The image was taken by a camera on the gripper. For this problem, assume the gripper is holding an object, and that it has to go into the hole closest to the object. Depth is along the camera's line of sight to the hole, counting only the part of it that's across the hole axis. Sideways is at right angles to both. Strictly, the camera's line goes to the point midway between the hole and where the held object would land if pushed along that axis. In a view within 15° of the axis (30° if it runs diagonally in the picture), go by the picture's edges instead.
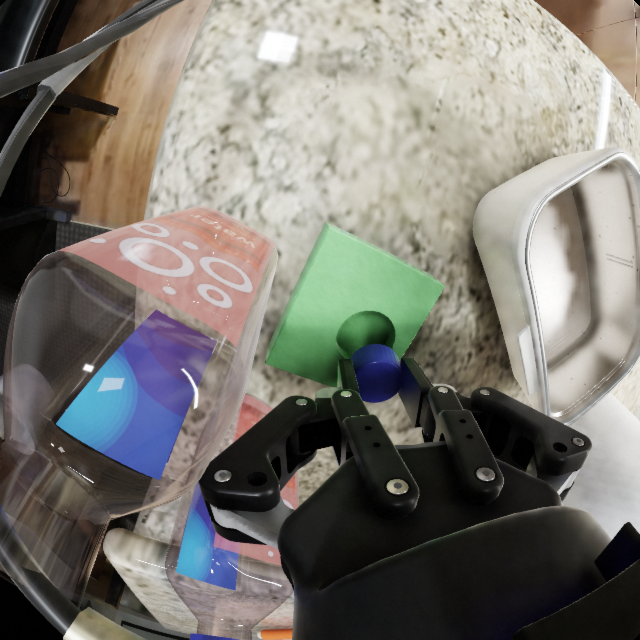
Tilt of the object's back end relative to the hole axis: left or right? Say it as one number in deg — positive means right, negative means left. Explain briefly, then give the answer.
Leading end at [373, 366]
10 mm back along its center line: [375, 376]
If it were straight, that would be at [377, 376]
The difference has a component of 1.3 px left
At about 1.77 px/mm, that's 1.3 / 1.77 = 0.7 mm
Its back end leans asin(0.7 / 10) = 4° that way, so its leading end points right
Answer: -4
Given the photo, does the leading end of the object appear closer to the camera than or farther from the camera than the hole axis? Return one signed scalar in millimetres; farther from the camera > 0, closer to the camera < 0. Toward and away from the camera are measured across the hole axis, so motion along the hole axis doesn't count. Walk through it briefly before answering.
Leading end at [373, 366], hole at [366, 338]
Gap along the axis ≈ 3.4 mm
Pushed straight in, it lands at [372, 363]
Its miss has a component of 25.2 px farther from the camera
Scale that way ≈ 1.43 px/mm
Offset = 25.2 / 1.43 = 17.6 mm
Answer: 17.6
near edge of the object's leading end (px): [365, 345]
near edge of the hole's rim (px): [356, 313]
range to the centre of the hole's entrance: 17.7 cm
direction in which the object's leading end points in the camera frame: [0.01, -0.43, 0.90]
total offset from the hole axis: 17.8 mm
